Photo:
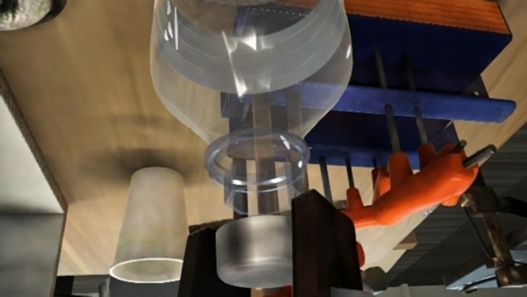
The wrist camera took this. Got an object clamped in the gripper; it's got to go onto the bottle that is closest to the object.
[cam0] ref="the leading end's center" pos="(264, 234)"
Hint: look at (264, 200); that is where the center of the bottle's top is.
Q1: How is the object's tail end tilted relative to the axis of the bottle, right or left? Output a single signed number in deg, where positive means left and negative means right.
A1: 1
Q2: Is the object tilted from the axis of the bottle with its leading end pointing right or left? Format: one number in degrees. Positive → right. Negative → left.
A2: 1
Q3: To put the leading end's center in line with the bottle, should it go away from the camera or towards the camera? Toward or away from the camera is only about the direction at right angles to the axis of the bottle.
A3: towards
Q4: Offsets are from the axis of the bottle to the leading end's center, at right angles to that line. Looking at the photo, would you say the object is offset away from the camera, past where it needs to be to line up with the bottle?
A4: Yes
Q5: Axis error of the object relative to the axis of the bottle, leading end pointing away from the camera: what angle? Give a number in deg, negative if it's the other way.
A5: -1
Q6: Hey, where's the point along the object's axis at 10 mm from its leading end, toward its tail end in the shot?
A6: (266, 271)
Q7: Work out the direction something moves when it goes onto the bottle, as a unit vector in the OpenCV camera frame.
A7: [-0.07, -0.85, 0.52]
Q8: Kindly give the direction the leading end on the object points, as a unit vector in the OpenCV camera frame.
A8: [-0.05, -0.86, 0.50]
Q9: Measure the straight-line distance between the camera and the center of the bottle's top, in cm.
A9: 12.3 cm
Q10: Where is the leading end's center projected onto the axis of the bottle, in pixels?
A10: (266, 228)
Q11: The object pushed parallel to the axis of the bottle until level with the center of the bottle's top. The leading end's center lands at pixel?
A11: (262, 206)
